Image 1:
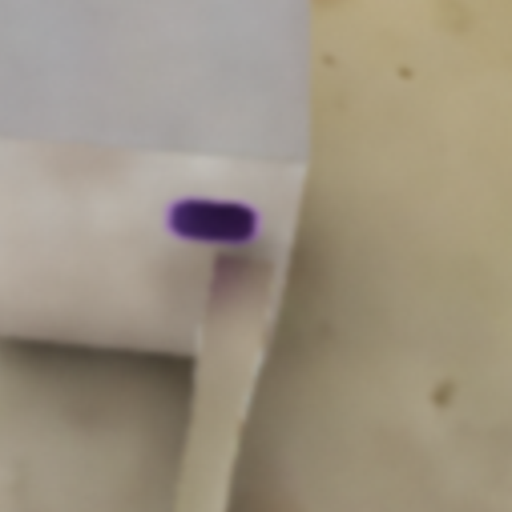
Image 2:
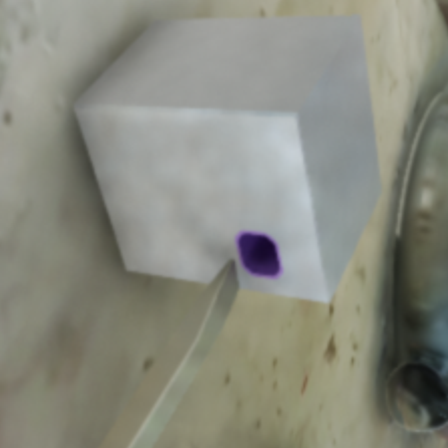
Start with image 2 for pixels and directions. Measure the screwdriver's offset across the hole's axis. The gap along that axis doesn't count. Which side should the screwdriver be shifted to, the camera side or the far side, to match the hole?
The camera side, 7.0 mm.

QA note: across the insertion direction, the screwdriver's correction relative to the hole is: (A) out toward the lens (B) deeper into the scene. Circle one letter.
A

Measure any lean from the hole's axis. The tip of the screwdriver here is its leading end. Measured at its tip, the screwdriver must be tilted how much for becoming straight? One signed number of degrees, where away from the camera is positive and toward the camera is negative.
-5°

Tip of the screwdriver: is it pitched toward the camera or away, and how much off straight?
Away, 5°

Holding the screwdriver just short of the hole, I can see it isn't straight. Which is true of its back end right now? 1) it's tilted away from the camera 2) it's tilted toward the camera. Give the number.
2

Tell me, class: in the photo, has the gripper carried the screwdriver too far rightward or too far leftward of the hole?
It has carried it too far leftward.

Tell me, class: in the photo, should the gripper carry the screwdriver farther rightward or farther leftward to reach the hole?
It should carry it farther rightward.

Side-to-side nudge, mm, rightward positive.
2.2 mm
